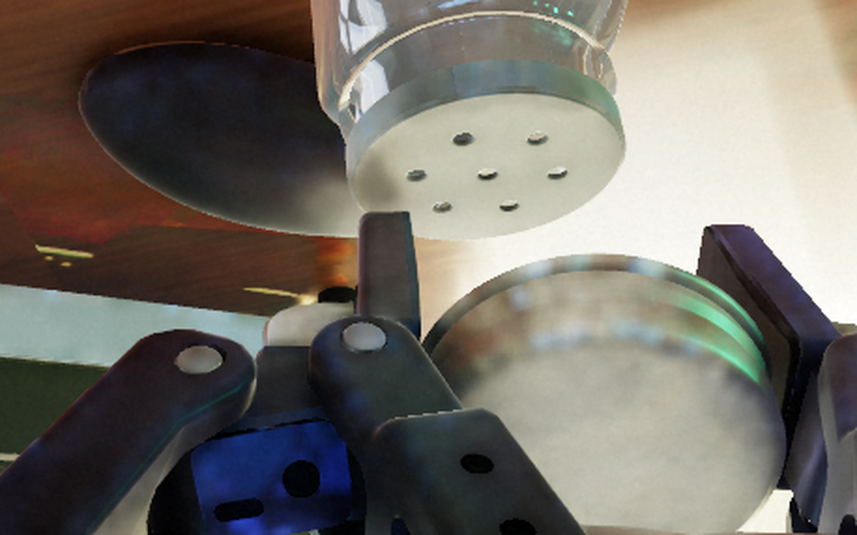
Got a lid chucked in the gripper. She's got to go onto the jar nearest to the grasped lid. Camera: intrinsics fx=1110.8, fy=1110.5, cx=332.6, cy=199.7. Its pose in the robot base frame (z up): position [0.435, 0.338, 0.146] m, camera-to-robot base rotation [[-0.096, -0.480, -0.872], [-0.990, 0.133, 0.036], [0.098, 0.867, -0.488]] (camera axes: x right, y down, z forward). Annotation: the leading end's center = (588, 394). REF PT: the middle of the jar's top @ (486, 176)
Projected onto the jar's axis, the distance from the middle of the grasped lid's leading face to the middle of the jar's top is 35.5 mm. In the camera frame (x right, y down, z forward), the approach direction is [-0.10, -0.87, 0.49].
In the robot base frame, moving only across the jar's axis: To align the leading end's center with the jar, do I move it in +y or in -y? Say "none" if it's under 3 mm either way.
+y

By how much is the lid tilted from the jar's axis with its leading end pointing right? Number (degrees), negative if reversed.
+1

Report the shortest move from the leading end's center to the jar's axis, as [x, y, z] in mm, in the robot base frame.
[-3.7, 7.0, 0.0]

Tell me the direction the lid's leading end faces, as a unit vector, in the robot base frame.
[-0.41, -0.07, -0.91]

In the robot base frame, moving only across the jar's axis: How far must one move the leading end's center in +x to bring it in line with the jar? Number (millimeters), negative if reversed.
-3.7

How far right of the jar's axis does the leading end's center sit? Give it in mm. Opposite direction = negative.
+7.4

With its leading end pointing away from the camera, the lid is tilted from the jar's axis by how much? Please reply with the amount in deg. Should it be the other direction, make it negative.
+25

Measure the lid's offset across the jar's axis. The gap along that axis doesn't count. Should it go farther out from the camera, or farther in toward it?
Farther out from the camera, 2.7 mm.

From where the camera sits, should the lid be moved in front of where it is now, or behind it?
behind
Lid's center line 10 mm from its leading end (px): (601, 456)
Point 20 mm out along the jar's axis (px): (510, 301)
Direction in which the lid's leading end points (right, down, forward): [0.02, -0.60, 0.80]
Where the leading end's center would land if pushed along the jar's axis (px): (535, 157)
